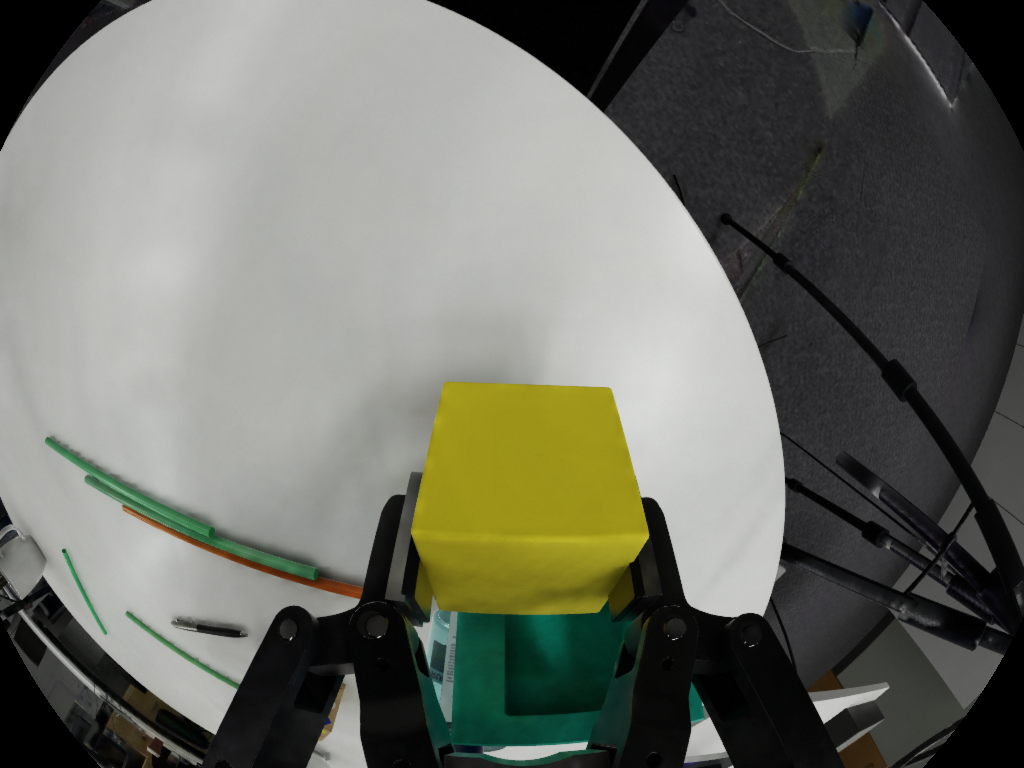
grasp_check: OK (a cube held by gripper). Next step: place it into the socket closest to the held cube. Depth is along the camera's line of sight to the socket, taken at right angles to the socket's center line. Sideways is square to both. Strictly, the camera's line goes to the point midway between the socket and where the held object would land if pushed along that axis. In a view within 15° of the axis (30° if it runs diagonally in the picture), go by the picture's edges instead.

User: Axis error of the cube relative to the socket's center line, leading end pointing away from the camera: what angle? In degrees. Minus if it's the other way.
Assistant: -1
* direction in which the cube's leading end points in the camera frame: [-0.03, 0.79, 0.62]
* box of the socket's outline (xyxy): [504, 574, 656, 715]
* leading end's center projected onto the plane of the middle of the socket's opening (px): (517, 567)
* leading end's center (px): (519, 545)
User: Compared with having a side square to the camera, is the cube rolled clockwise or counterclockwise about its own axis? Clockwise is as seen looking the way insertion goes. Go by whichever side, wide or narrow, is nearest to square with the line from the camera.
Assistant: counterclockwise
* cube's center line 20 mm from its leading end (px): (523, 514)
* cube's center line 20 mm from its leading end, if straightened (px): (523, 515)
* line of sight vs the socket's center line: 17°
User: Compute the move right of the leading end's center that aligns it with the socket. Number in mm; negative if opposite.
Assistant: 30.1
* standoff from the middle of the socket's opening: 18.6 mm
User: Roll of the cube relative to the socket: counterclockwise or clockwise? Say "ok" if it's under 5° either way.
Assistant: ok
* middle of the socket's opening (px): (578, 642)
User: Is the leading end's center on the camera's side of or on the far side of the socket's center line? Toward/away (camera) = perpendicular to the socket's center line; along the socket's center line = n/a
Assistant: far side
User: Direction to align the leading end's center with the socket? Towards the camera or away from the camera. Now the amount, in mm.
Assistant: 21.1 mm towards
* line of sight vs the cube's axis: 28°
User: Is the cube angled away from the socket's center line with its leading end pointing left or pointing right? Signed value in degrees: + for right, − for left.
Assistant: 0
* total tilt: 1°
